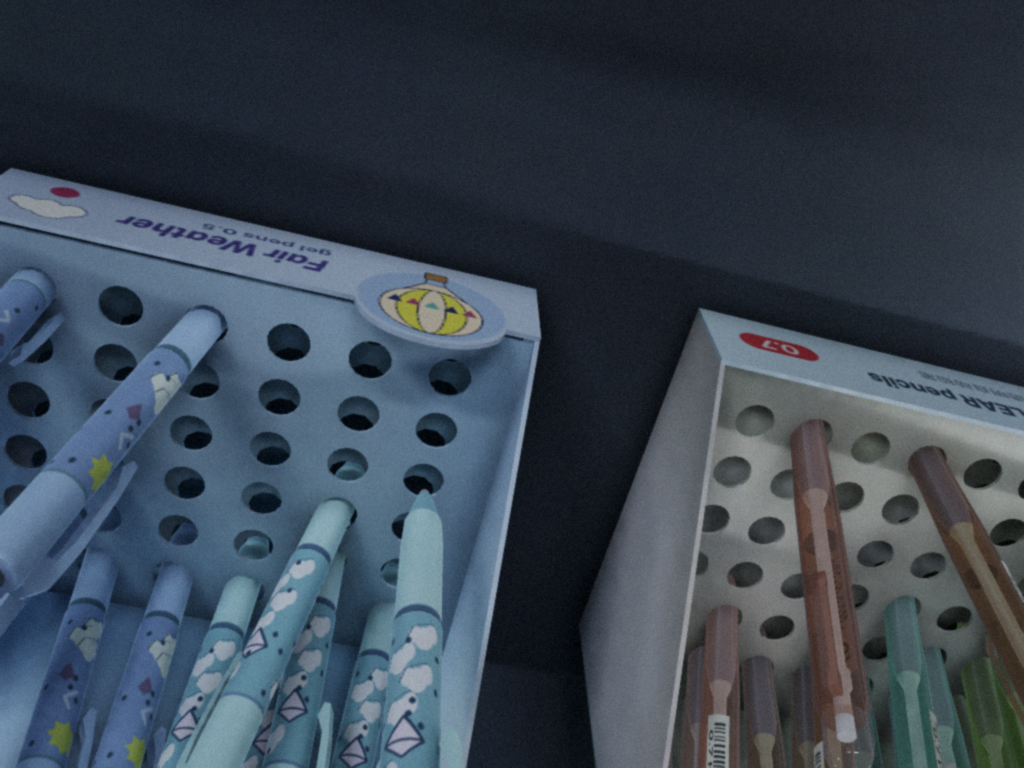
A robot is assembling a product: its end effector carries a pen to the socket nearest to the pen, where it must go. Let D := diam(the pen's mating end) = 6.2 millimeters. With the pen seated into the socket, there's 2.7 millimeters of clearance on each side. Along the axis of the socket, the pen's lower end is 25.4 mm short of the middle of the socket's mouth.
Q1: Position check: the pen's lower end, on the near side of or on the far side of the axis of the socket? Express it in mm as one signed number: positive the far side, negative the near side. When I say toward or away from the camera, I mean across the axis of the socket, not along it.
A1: 4
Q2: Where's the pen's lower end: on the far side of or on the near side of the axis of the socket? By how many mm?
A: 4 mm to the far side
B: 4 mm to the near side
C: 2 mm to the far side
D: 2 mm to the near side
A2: A
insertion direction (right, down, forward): [-0.04, -0.47, 0.88]
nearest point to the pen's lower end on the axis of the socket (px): [433, 480]
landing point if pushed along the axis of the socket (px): [427, 442]
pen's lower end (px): [424, 492]
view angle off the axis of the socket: 30 deg
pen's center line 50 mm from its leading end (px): [417, 622]
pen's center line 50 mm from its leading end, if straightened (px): [416, 620]
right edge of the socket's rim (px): [457, 431]
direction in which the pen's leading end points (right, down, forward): [-0.04, -0.48, 0.88]
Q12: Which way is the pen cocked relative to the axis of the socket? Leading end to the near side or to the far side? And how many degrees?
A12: near side, 1 deg
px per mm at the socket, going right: 3.6
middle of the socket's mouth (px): [436, 430]
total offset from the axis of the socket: 5 mm
